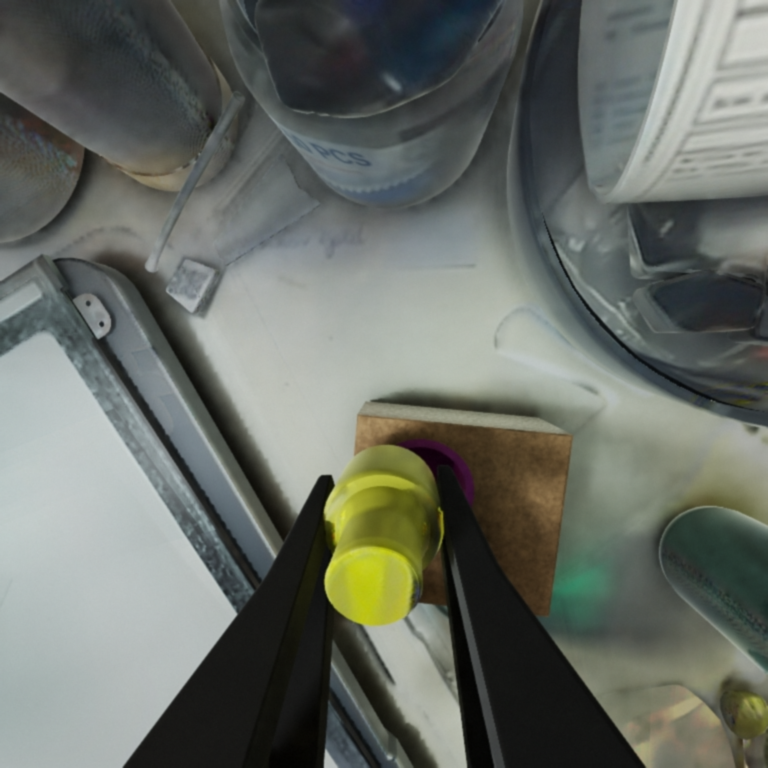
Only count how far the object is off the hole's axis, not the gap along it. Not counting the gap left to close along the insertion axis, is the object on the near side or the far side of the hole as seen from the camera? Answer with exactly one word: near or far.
near
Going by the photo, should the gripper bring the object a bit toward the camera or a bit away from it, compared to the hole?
A bit away from the camera, 5.4 mm.
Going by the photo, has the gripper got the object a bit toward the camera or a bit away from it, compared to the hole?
A bit toward the camera, 5.4 mm.
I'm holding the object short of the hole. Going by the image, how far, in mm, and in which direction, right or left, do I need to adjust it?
10.0 mm, right
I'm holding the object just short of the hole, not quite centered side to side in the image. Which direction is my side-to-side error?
Leftward.
